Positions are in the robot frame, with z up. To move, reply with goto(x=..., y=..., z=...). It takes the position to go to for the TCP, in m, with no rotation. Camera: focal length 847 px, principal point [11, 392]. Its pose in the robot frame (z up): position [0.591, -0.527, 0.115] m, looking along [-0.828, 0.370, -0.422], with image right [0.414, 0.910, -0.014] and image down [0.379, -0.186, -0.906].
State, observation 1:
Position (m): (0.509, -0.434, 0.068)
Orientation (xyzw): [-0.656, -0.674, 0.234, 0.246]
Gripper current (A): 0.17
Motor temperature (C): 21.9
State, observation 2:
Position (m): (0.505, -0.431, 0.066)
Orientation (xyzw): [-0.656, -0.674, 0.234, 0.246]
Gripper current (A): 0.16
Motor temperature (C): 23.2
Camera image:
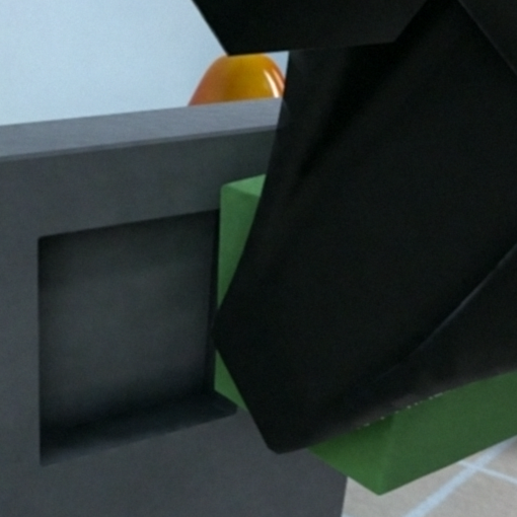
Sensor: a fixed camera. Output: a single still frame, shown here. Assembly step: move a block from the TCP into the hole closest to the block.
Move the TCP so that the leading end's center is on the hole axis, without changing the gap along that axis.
goto(x=0.505, y=-0.453, z=0.055)
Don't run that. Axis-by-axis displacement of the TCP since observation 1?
(-0.004, 0.003, -0.002)
